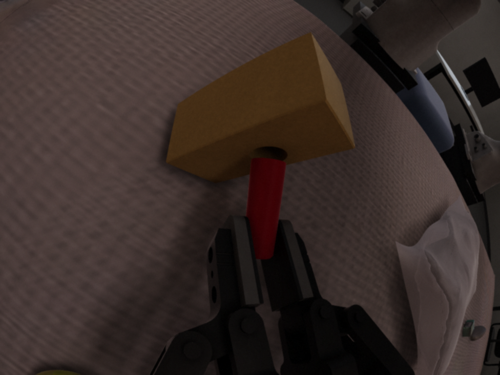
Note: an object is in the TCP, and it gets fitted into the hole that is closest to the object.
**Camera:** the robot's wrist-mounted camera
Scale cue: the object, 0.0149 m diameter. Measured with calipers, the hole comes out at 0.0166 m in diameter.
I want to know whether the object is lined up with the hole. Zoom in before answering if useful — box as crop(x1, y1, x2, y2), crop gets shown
crop(190, 100, 380, 290)
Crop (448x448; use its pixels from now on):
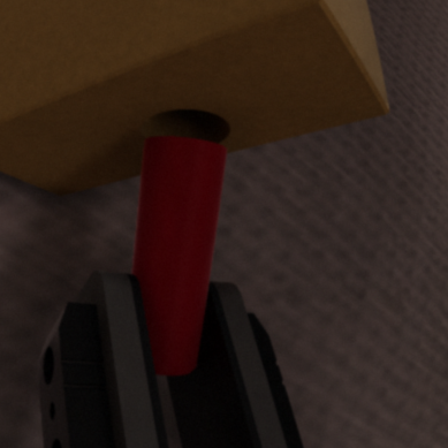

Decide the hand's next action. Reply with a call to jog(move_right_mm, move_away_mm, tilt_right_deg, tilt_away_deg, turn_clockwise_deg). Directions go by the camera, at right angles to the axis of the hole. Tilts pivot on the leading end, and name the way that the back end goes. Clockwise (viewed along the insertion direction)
jog(0.0, 2.3, 6, -15, 0)

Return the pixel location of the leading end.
(185, 145)

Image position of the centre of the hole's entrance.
(185, 130)

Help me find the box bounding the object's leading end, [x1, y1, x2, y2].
[144, 136, 226, 153]

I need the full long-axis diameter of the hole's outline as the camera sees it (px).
89

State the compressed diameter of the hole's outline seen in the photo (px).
40

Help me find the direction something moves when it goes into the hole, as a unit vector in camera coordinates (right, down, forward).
[0.03, -0.95, 0.32]

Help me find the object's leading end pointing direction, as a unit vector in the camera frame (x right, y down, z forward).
[0.12, -0.99, 0.05]

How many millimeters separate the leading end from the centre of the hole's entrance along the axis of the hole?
4 mm

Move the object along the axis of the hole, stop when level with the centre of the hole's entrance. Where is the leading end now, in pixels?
(185, 125)
